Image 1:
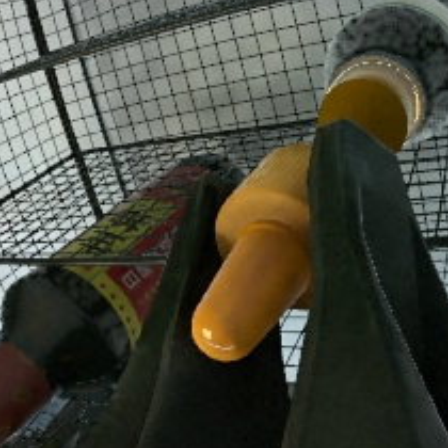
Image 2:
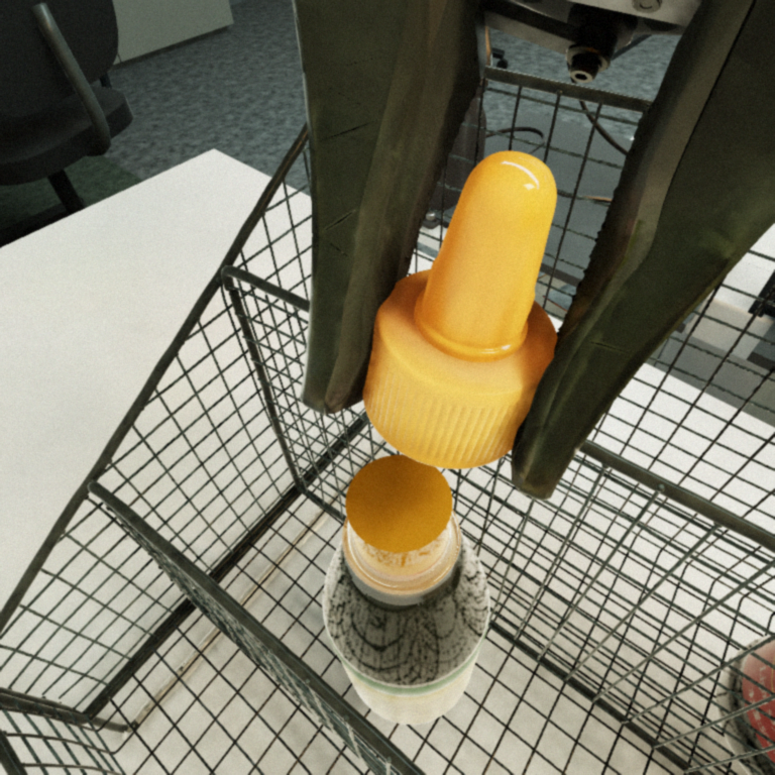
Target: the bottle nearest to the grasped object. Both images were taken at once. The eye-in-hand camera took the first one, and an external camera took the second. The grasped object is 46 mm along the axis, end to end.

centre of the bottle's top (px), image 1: x=362, y=123
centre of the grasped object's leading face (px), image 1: x=314, y=205
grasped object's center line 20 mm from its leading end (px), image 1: x=277, y=257
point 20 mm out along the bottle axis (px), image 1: x=346, y=147
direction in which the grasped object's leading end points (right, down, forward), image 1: [0.39, -0.46, 0.80]
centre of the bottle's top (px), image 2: x=398, y=500
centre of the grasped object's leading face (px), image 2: x=444, y=398
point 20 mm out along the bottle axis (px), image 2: x=395, y=454
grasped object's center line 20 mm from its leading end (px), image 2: x=469, y=320
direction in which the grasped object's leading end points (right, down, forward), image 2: [-0.11, 0.63, 0.77]
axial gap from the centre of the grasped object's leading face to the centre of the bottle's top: 34.1 mm
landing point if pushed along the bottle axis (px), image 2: x=439, y=487
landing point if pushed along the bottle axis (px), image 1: x=347, y=155
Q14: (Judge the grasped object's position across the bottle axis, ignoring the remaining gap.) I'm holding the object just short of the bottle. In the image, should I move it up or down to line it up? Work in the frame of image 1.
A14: up
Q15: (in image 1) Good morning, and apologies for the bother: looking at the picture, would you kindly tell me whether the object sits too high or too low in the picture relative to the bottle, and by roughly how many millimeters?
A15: Too low, by 9.5 mm
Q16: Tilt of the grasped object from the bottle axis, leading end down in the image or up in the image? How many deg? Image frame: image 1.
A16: 7.3° up
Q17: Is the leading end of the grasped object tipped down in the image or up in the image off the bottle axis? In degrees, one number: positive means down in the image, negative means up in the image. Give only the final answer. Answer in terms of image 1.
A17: -7.3
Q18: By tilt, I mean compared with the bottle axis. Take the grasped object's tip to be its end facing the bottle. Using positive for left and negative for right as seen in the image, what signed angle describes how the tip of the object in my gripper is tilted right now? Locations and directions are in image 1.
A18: -5.9°
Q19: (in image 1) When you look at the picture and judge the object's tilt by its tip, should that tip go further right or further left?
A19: The tip should go further left.
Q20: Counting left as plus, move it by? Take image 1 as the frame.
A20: -3.9 mm
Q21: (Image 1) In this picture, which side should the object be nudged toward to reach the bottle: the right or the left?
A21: It should be nudged toward the right.
